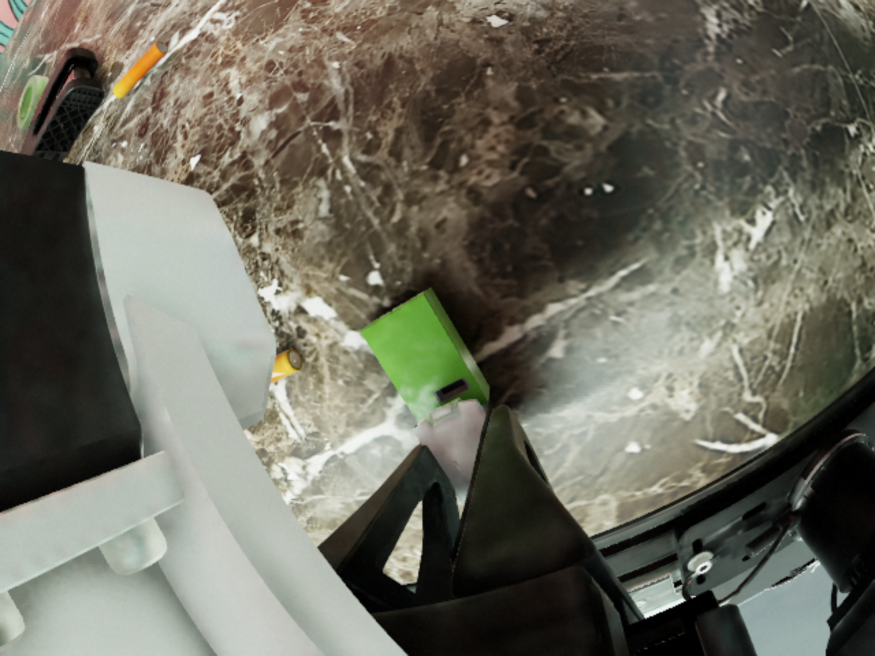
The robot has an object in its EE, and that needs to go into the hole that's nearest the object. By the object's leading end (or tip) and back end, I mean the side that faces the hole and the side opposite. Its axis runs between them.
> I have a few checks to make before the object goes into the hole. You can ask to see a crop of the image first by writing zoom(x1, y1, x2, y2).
zoom(400, 310, 540, 450)
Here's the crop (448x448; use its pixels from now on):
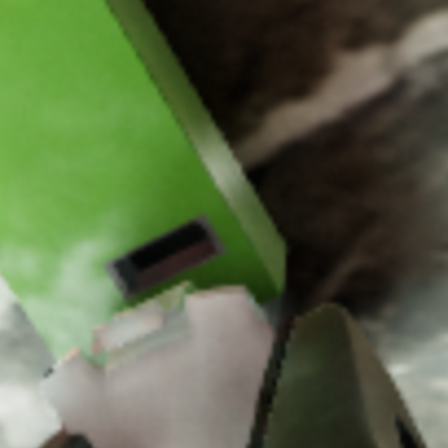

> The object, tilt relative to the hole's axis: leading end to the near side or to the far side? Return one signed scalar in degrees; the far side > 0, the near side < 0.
0.8

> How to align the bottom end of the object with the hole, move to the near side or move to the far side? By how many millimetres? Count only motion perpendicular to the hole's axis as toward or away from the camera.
3.0 mm to the near side

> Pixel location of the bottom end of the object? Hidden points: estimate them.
(151, 304)

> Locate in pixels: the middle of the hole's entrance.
(164, 258)

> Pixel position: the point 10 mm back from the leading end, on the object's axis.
(138, 345)

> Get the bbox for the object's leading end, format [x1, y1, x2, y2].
[106, 276, 197, 330]

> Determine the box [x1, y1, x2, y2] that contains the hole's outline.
[111, 220, 217, 294]

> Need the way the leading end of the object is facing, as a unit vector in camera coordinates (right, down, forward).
[0.16, -0.23, 0.96]

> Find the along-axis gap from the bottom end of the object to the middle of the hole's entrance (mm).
5.9

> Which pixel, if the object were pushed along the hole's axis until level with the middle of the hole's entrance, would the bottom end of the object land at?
(158, 281)
